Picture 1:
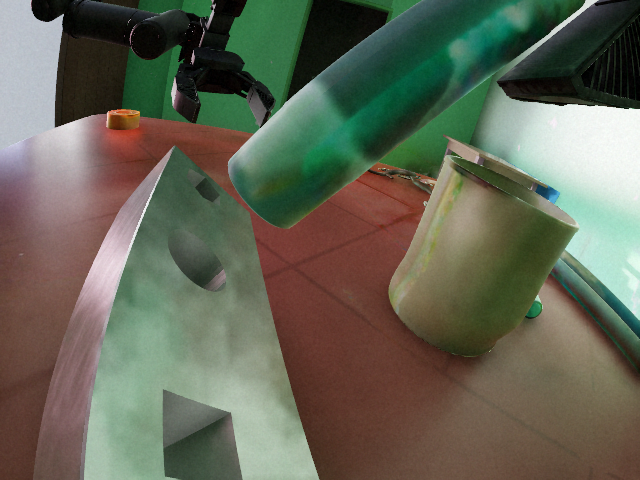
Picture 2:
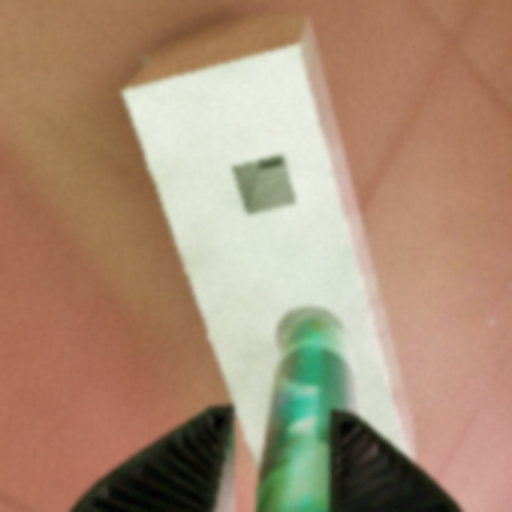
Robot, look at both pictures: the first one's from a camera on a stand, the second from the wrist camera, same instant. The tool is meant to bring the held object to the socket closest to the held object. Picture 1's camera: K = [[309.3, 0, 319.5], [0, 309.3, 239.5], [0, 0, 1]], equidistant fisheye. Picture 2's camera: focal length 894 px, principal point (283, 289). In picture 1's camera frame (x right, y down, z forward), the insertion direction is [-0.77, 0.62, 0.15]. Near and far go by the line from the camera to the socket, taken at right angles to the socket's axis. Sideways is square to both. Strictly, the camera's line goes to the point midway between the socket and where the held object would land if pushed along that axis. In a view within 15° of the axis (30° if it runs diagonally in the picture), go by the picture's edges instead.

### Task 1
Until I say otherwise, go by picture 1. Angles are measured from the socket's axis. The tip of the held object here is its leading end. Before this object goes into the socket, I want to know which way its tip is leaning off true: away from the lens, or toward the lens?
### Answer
Away from the lens
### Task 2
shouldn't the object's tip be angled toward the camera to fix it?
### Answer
yes
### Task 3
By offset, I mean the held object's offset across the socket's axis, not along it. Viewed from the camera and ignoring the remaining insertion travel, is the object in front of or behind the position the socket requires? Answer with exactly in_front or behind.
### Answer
in_front
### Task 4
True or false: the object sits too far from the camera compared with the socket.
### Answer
False
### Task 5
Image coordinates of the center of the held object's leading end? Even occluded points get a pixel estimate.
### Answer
(259, 194)
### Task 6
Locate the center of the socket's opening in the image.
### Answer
(198, 259)
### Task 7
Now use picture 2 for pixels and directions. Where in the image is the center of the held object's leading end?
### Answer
(316, 348)
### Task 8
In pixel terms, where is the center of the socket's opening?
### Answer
(310, 336)
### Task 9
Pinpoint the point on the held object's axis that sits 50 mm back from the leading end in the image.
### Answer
(312, 436)
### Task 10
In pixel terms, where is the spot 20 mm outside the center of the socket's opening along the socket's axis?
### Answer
(306, 370)
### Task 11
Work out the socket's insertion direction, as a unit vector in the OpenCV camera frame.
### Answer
[0.08, -0.45, 0.89]
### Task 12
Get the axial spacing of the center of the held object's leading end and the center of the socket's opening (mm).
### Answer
28 mm
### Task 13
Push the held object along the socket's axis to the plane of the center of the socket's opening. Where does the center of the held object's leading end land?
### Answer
(321, 301)
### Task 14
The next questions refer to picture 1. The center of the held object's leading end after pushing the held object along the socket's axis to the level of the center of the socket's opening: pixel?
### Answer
(176, 272)
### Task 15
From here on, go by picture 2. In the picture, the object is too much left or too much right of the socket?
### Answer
Too much right
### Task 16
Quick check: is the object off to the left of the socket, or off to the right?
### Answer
It's off to the right.
